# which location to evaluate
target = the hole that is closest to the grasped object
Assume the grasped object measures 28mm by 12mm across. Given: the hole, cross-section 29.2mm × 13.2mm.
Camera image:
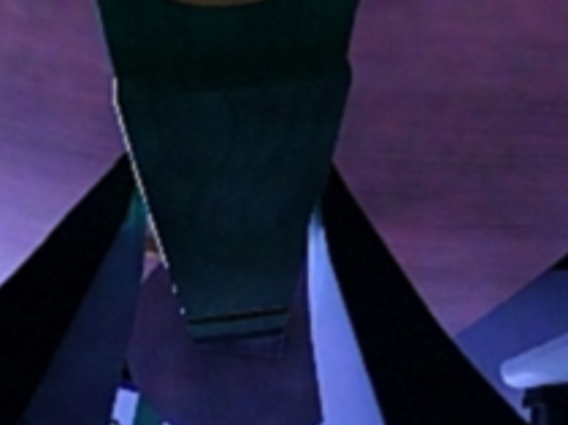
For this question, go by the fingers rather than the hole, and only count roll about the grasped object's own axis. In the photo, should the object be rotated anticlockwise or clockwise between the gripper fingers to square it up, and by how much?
It should be rotated 10.9° clockwise between the fingers.

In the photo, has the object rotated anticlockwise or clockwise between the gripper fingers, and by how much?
It has rotated 10.9° anticlockwise between the fingers.

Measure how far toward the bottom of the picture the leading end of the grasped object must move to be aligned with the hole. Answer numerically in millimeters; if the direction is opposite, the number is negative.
+1

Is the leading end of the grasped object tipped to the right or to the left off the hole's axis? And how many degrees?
5.6° left

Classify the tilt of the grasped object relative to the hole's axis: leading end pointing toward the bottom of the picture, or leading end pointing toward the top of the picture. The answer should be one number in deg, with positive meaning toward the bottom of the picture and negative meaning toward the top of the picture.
+0.3

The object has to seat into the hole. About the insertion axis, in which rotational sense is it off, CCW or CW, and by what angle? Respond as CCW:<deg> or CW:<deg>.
CCW:15.9

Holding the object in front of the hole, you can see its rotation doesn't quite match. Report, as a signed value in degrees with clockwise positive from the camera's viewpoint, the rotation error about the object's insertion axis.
-15.9 degrees
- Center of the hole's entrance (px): (240, 335)
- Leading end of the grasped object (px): (236, 323)
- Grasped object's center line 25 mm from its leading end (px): (235, 305)
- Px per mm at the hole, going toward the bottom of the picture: 2.7
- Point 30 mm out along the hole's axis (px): (230, 316)

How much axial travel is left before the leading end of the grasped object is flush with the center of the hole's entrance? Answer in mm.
Hard to tell when looking along the axis: roughly 11 to 34 mm. A look from the side would settle it.
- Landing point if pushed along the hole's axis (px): (241, 333)
